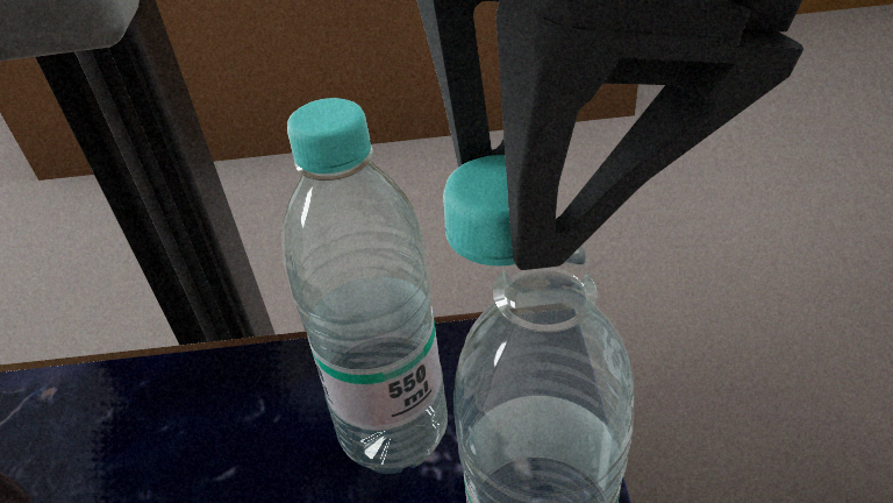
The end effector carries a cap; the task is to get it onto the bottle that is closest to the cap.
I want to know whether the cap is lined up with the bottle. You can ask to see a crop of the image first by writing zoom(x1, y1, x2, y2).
zoom(310, 80, 620, 390)
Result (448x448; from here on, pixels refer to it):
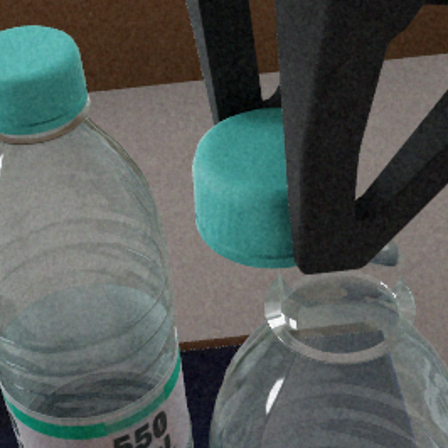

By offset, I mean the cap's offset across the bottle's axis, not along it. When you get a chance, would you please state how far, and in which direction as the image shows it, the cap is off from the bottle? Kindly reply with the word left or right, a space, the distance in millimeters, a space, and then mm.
left 13.2 mm

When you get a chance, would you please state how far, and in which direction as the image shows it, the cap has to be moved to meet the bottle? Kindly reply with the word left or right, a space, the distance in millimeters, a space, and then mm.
right 13.2 mm
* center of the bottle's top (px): (339, 303)
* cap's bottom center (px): (274, 215)
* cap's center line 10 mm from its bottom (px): (273, 176)
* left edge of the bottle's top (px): (263, 303)
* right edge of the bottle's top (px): (416, 303)
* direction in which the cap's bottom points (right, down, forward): [0.07, 0.74, 0.67]
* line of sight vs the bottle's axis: 45°
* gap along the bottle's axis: 24.2 mm
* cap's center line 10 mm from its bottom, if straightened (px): (272, 176)
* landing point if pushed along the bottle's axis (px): (277, 302)
